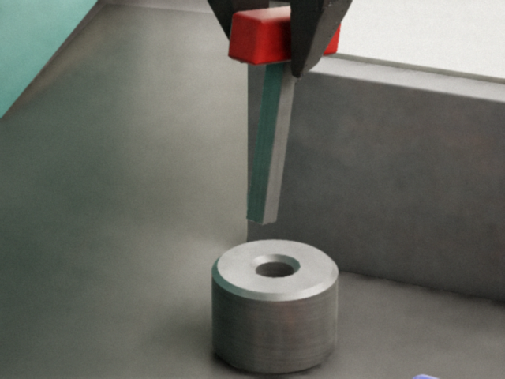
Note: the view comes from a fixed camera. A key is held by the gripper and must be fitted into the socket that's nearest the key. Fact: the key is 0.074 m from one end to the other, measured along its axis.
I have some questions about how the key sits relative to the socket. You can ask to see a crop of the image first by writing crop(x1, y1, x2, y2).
crop(160, 130, 340, 310)
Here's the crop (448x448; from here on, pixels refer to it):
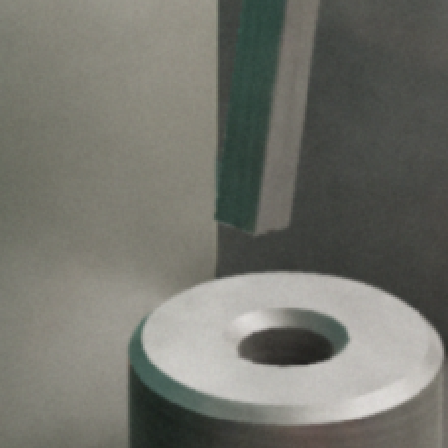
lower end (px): [251, 224]
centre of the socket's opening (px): [285, 337]
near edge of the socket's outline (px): [285, 365]
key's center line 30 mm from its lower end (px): [278, 16]
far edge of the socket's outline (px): [285, 309]
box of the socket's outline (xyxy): [226, 310, 345, 364]
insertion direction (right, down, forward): [0.00, 0.90, 0.43]

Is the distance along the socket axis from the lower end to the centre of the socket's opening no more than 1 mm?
no
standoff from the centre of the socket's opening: 16 mm
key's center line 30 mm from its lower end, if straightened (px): [252, 26]
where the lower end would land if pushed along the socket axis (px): [250, 325]

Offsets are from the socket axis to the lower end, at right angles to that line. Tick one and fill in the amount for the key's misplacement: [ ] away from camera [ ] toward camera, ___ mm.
Away from camera, 3 mm

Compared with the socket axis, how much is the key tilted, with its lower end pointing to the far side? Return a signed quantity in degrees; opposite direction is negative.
-9.1

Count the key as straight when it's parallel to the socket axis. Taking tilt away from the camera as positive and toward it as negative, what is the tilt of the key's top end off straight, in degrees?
+9.1°
